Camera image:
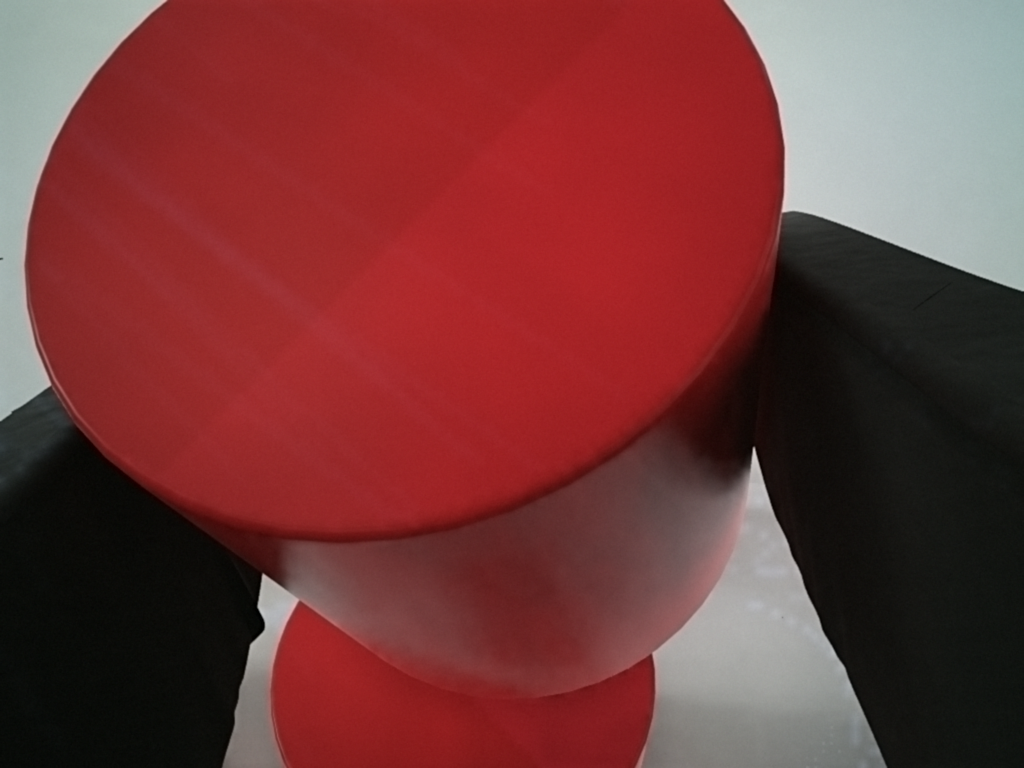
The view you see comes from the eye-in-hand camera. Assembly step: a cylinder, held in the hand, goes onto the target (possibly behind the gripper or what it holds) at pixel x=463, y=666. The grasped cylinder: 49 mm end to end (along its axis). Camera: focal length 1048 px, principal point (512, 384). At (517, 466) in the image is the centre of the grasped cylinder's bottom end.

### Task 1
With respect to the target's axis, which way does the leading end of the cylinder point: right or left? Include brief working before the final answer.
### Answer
Leading end at (517, 466)
30 mm back along its center line: (454, 321)
If it were straight, that would be at (518, 235)
The difference has a component of 67.7 px left
At about 13.17 px/mm, that's 67.7 / 13.17 = 5.1 mm
Its tail end leans asin(5.1 / 30) = 10° that way, so its leading end points right
Final answer: right
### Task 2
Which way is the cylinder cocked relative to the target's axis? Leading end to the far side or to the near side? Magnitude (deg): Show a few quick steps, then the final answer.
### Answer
If it were straight, the cylinder would be seen about 37° from end-on
It's seen about 23° from end-on
Its tail end leans 37 - 23 = 14° to the near side, so its leading end points to the far side
Final answer: far side, 14°
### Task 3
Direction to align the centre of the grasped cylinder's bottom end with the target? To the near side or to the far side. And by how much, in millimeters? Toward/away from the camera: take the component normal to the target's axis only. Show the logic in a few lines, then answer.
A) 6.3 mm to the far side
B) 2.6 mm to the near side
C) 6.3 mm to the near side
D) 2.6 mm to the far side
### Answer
Leading end at (517, 466), target at (463, 666)
Gap along the axis ≈ 30.2 mm
Pushed straight on, it lands at (516, 616)
Its miss has a component of 48.0 px to the far side
Scale that way ≈ 7.67 px/mm
Offset = 48.0 / 7.67 = 6.3 mm
Final answer: C
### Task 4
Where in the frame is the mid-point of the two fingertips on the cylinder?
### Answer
(476, 378)
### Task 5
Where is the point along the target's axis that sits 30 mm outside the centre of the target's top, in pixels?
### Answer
(452, 523)
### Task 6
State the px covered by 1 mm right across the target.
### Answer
8.6
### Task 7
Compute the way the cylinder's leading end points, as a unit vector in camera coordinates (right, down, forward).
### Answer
[0.16, 0.43, 0.89]
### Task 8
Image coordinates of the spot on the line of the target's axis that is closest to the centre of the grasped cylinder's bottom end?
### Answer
(452, 521)
